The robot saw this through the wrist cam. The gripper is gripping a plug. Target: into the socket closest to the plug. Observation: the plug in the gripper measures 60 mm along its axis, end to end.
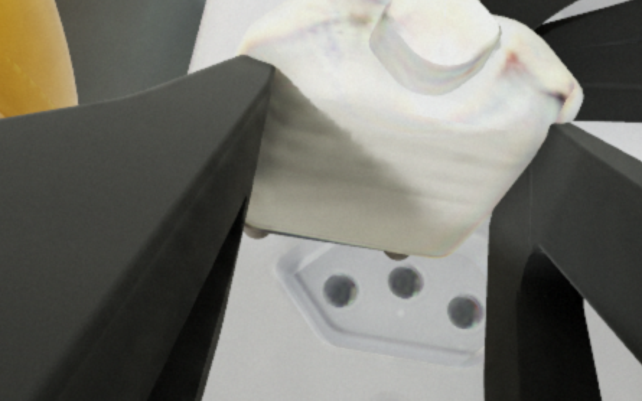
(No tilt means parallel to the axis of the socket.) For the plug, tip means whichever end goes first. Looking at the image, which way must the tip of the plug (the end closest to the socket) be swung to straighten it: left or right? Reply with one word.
right
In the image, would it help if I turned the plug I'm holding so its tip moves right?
Yes
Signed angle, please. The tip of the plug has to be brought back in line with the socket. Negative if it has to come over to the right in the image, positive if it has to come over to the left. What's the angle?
-8°
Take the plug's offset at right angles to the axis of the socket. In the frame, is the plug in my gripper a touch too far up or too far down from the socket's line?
up
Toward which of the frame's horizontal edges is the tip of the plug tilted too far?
Toward the bottom edge
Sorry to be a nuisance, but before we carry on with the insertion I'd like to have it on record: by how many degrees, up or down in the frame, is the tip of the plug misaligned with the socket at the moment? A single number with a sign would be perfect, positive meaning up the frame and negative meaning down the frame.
-3°
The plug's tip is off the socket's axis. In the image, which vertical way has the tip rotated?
Down
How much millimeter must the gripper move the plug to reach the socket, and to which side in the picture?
11.8 mm to the right
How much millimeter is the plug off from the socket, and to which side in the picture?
11.8 mm to the left
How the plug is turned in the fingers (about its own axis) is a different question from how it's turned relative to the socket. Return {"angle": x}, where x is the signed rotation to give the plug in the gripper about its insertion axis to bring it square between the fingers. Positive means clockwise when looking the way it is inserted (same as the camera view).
{"angle": 3}
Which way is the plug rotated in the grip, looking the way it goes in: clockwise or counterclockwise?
counterclockwise
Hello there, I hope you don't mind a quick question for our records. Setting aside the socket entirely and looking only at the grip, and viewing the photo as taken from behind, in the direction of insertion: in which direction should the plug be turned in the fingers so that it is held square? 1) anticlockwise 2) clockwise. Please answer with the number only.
2
